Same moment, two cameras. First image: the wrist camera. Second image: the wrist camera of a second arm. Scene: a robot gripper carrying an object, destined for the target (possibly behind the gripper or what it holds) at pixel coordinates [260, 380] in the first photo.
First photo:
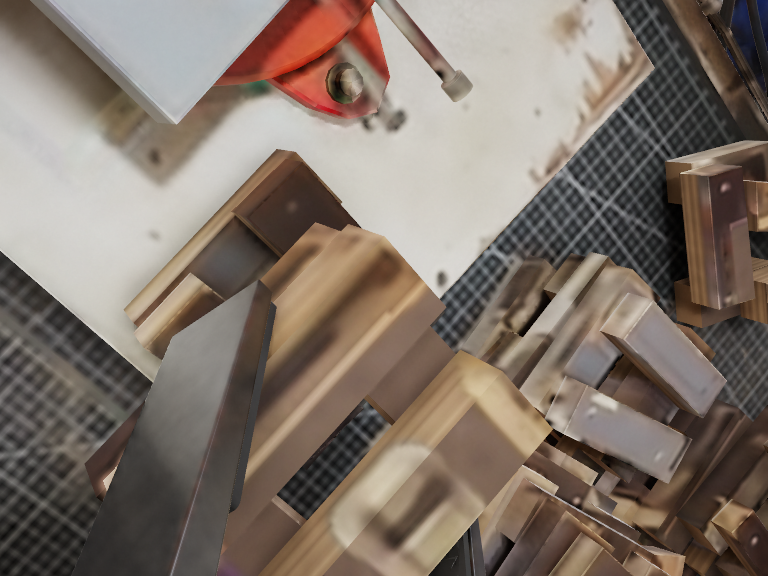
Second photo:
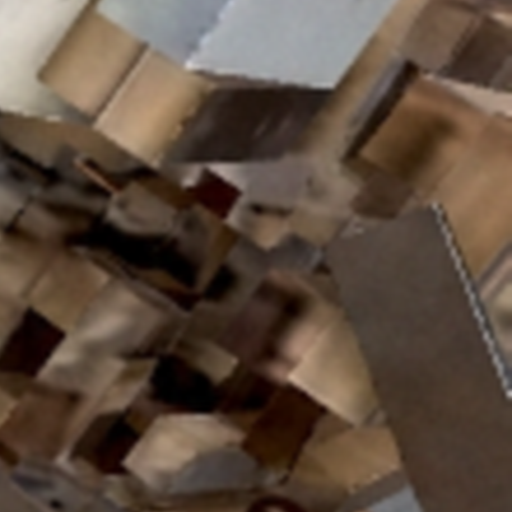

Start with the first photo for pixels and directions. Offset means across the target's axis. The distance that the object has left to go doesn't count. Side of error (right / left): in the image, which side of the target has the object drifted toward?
Left
